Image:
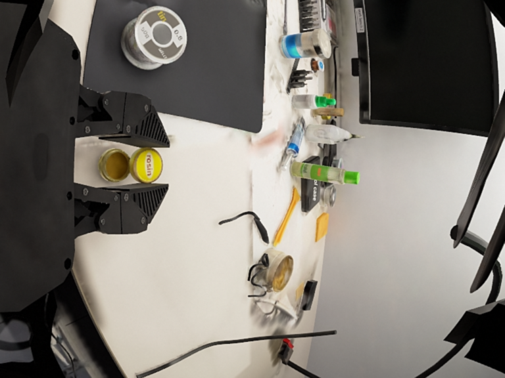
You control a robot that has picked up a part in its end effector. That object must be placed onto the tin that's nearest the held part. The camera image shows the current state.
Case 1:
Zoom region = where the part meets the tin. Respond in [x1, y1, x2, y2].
[80, 110, 180, 210]
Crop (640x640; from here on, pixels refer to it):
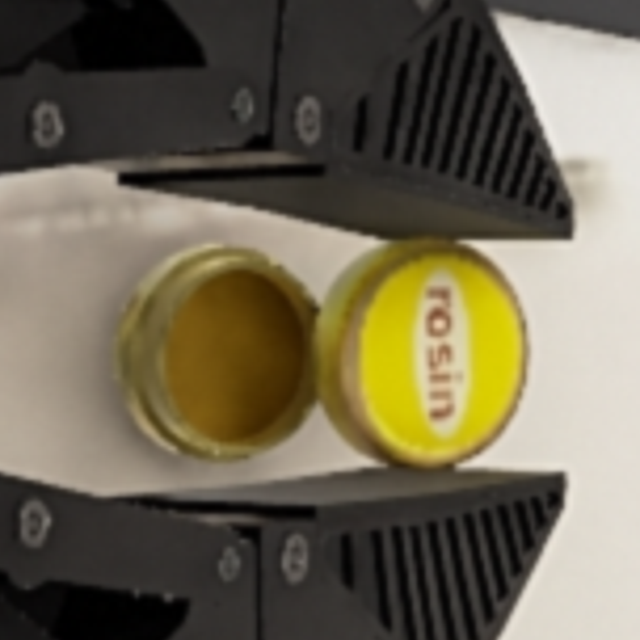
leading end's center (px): (409, 353)
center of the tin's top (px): (245, 357)
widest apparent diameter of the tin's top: 198 px
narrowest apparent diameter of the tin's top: 172 px
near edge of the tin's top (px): (157, 344)
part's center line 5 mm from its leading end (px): (429, 353)
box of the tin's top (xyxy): [156, 258, 330, 456]
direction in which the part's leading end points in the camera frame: [-0.83, -0.07, 0.56]
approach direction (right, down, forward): [-0.80, -0.14, 0.58]
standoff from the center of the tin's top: 19.4 mm
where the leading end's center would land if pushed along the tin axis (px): (343, 344)
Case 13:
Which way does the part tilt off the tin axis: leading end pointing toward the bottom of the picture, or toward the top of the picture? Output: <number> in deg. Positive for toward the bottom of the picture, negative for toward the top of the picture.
4.4
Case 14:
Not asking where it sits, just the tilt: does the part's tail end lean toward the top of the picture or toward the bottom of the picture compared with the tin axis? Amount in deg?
up, 4.4 deg
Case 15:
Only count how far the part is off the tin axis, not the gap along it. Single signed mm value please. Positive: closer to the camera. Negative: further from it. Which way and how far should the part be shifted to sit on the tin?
15.2
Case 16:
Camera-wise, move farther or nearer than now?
Nearer
